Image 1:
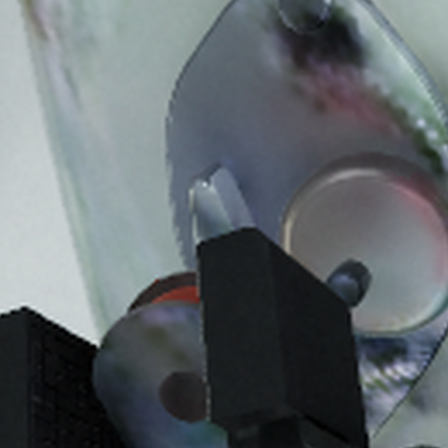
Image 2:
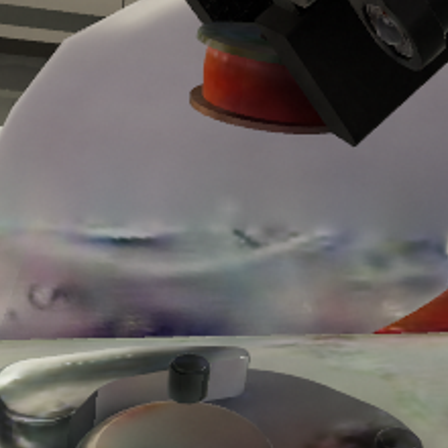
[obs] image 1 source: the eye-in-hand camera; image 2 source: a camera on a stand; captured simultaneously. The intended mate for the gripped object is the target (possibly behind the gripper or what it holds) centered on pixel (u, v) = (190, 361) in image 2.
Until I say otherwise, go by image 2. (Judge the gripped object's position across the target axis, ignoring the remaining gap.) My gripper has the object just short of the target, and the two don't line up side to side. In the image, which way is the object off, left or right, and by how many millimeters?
Right, 6.9 mm
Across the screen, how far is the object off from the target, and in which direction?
6.9 mm to the right
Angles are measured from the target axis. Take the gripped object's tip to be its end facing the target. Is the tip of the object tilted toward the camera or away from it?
away
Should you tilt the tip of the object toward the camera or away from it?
toward
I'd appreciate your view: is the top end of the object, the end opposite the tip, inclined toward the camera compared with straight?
Yes
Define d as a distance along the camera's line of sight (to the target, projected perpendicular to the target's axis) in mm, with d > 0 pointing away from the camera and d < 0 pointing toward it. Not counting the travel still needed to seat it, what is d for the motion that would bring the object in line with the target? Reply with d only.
-5.4
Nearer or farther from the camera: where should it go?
nearer
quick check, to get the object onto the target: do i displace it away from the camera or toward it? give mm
toward the camera, 5.4 mm
